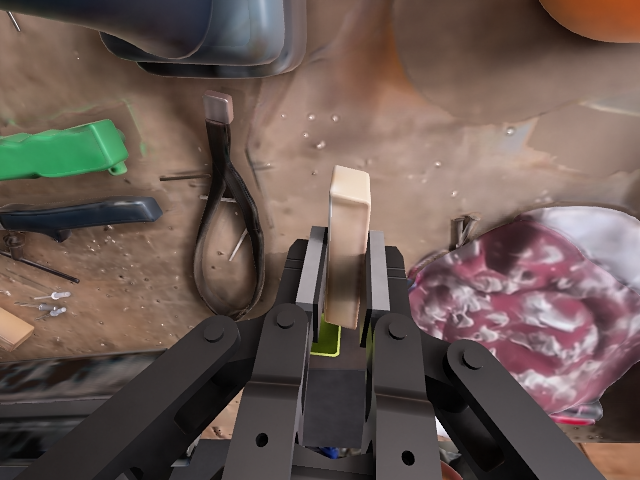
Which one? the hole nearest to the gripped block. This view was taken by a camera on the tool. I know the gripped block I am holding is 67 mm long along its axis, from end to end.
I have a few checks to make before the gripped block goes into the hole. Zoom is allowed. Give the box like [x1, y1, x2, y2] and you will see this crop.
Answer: [210, 110, 490, 390]
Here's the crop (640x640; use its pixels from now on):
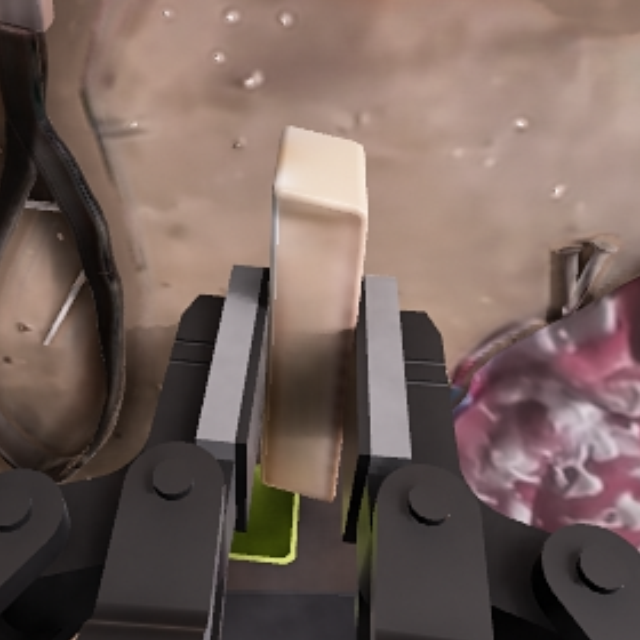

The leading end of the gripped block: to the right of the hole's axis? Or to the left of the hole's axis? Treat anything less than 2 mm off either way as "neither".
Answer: Right

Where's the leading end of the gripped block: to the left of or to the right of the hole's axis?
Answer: Right

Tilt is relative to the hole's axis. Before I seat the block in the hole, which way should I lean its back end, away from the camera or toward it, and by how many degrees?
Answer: Away from the camera, by 11 degrees.
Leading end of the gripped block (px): [300, 459]
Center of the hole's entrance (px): [246, 507]
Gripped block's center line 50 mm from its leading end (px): [321, 257]
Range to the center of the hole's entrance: 15.9 cm
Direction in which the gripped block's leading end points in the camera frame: [-0.02, 0.77, 0.64]
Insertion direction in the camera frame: [0.12, 0.87, 0.48]
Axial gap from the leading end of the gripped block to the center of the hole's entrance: 11.2 mm
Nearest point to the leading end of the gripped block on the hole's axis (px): [239, 466]
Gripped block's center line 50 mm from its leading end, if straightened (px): [275, 231]
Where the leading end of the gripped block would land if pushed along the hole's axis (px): [304, 501]
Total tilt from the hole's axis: 13 deg
